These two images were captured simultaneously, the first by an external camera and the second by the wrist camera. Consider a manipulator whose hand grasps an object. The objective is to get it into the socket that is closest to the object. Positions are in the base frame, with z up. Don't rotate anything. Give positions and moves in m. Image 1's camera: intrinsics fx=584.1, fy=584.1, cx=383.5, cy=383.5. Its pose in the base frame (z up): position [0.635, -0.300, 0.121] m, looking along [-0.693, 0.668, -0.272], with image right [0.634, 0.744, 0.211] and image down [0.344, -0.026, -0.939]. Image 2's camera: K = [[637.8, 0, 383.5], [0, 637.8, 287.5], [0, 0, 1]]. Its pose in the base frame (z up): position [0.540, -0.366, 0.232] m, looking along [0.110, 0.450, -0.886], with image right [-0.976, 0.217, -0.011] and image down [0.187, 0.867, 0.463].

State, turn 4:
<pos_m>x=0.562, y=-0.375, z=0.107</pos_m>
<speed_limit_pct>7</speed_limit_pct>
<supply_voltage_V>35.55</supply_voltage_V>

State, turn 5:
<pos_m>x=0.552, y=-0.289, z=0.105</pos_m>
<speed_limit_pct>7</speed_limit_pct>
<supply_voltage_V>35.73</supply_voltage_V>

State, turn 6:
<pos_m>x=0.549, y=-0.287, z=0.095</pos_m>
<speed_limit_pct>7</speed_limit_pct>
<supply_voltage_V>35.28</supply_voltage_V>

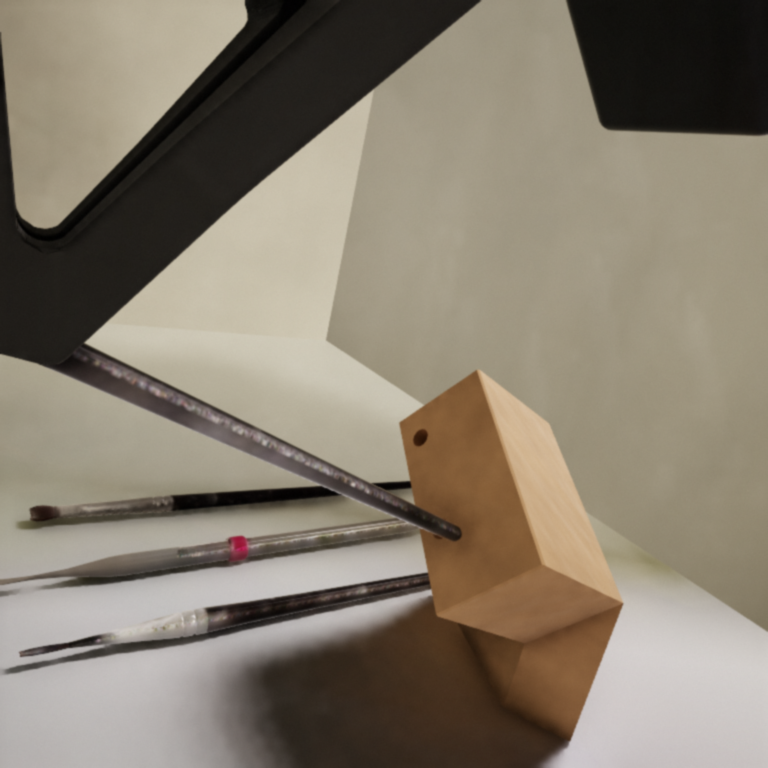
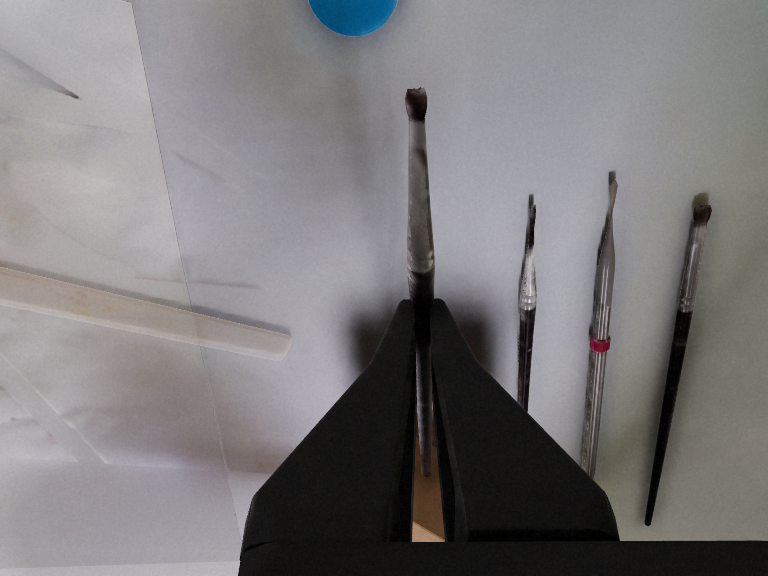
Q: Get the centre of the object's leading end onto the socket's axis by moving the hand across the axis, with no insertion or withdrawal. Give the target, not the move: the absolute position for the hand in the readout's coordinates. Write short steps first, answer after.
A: Now at x=0.549, y=-0.287, z=0.095
Move by x=-0.007, y=0.000, z=-0.002
x: 0.549 - 0.007 = 0.542
y: -0.287 + 0.000 = -0.287
z: 0.095 - 0.002 = 0.093
Answer: x=0.542, y=-0.287, z=0.093
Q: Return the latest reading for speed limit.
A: 7%
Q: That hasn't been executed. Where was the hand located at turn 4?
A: x=0.562, y=-0.375, z=0.107
